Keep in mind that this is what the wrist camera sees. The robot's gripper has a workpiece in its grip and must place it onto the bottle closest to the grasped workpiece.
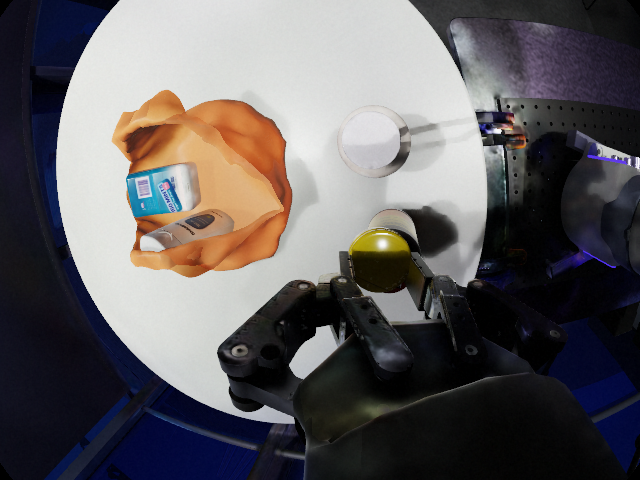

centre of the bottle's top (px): (389,273)
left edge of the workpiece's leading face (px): (347,254)
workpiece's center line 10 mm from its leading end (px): (379,260)
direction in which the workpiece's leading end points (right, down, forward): [0.07, -0.17, 0.98]
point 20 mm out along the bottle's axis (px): (388,286)
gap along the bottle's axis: 7.5 mm
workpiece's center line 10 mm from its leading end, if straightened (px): (376,263)
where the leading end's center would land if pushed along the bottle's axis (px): (378,252)

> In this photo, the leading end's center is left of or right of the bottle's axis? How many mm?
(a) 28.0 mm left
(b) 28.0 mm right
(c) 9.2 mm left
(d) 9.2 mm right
c

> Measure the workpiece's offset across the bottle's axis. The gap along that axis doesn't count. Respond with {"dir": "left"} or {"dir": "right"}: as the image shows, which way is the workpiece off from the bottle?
{"dir": "left"}

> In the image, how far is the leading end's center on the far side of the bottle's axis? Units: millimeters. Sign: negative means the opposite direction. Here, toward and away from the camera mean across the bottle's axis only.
-14.3

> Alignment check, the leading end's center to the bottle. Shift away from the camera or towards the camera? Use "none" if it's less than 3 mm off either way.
away

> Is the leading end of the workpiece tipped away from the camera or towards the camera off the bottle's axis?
away

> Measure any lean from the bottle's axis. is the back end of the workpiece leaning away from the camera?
no

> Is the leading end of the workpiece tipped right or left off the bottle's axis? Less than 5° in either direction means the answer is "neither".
left

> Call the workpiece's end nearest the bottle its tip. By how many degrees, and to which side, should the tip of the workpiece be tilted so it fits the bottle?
11° to the right
